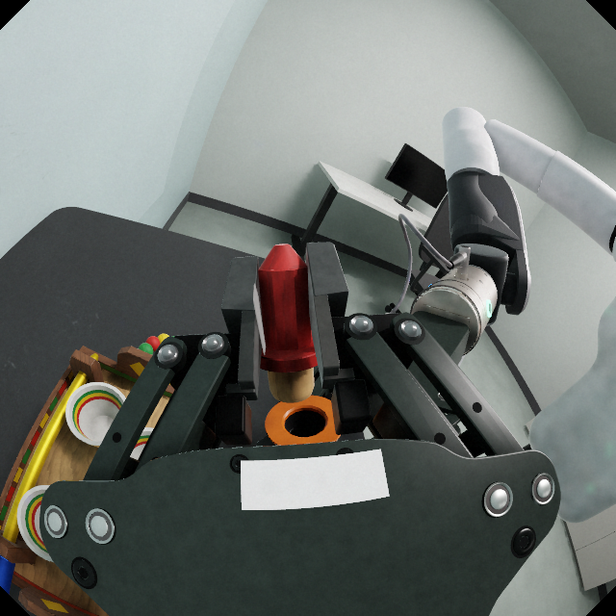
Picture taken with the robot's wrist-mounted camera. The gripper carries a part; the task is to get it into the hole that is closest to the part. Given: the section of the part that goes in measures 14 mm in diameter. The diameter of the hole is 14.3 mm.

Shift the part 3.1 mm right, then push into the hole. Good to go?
Not yet. Tilt the part's back end 6° towards the camera, pivoting on its leading end. Then make that move, and guide it straight in.

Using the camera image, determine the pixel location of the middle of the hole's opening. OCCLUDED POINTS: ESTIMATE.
(304, 420)

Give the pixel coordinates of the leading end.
(292, 392)

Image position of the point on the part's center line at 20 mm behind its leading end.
(287, 334)

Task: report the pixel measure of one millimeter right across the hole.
2.9

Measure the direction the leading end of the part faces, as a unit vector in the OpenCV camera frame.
[0.04, 0.95, 0.29]

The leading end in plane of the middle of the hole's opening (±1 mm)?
no

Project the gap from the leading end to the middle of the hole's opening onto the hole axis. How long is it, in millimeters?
13.3 mm

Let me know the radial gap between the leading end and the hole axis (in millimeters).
3.1
